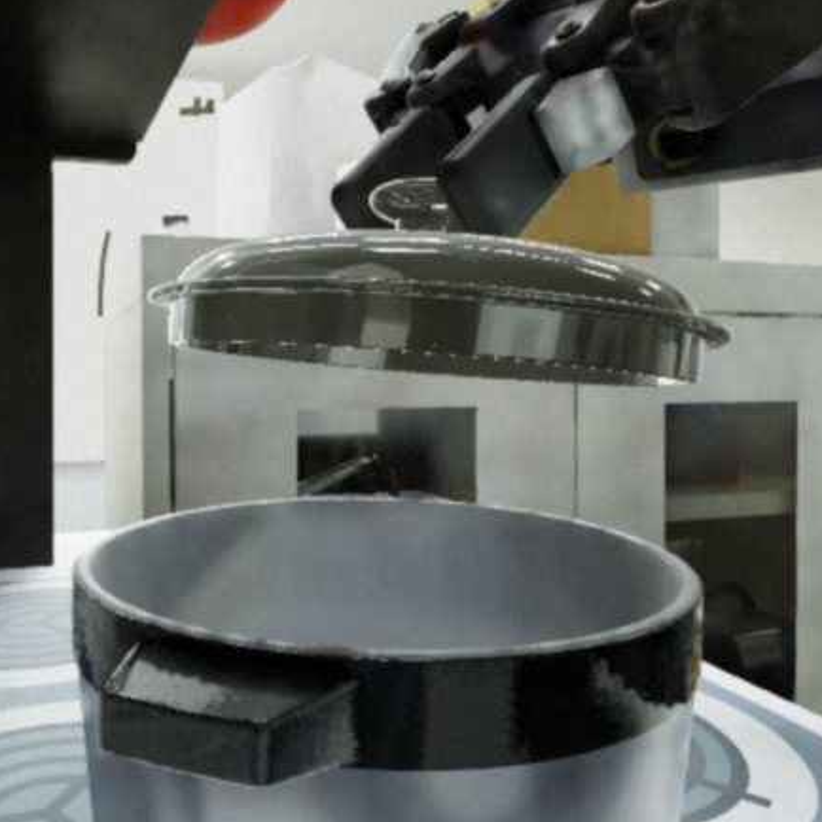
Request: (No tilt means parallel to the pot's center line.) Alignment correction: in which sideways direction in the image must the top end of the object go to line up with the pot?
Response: Left

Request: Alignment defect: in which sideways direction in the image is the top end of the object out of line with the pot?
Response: Right

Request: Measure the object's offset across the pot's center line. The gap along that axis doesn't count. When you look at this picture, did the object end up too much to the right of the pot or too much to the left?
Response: right

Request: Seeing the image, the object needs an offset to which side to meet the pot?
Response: The left

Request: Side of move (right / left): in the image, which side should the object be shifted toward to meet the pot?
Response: Left

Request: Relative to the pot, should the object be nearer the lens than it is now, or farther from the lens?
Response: Nearer

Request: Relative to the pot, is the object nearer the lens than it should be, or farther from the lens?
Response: Farther

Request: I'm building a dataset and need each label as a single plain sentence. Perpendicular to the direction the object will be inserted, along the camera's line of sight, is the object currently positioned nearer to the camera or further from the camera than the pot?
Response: It is positioned further from the camera.

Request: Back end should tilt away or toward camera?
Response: toward

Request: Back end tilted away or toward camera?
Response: away

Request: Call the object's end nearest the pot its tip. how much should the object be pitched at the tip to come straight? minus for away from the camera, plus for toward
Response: -3°
